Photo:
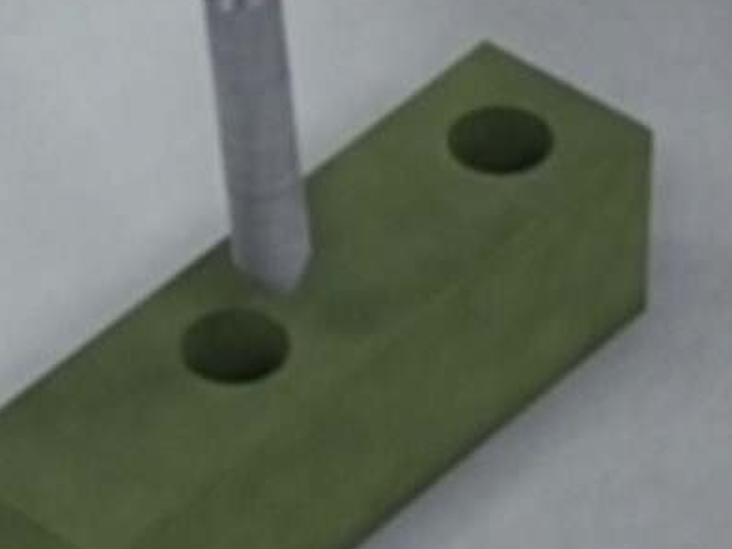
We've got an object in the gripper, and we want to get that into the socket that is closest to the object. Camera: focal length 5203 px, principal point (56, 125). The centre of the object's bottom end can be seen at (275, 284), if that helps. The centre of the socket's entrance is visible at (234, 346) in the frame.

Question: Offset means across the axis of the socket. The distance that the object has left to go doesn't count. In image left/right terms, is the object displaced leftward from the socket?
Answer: No

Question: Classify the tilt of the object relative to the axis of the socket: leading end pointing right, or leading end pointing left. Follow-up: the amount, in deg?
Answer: Right, 4°

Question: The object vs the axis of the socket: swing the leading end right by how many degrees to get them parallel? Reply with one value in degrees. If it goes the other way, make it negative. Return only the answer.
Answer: -4
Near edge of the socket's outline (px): (235, 385)
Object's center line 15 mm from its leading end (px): (258, 140)
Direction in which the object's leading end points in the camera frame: [0.11, 0.75, 0.65]
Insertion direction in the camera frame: [0.05, 0.76, 0.65]
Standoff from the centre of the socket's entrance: 6.7 mm
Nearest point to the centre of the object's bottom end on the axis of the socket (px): (232, 284)
